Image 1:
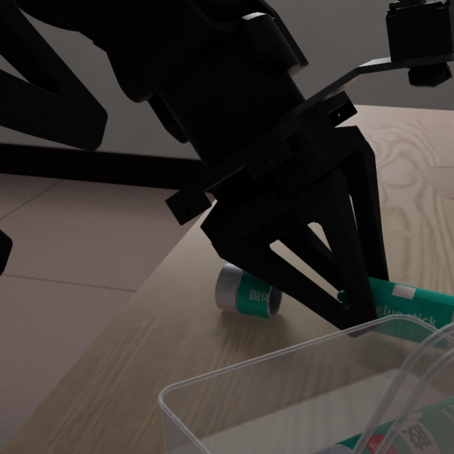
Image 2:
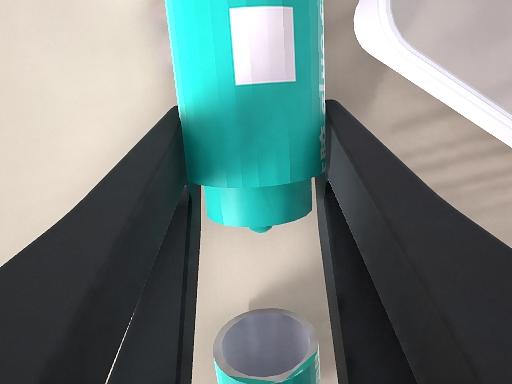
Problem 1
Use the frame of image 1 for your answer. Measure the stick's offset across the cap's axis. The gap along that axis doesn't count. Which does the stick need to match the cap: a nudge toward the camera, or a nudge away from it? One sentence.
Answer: It needs a nudge away from the camera.
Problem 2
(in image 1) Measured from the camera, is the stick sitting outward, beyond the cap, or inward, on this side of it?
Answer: Inward
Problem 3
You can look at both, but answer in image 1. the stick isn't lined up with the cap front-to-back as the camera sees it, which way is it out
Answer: forward, toward the camera
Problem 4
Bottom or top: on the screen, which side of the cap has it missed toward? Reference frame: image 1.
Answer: top
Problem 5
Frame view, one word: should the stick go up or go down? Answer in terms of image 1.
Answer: down
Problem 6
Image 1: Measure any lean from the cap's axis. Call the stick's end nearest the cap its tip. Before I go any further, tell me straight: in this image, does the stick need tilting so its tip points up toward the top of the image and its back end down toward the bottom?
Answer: No
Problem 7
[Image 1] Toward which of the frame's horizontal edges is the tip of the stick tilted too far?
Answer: Toward the top edge
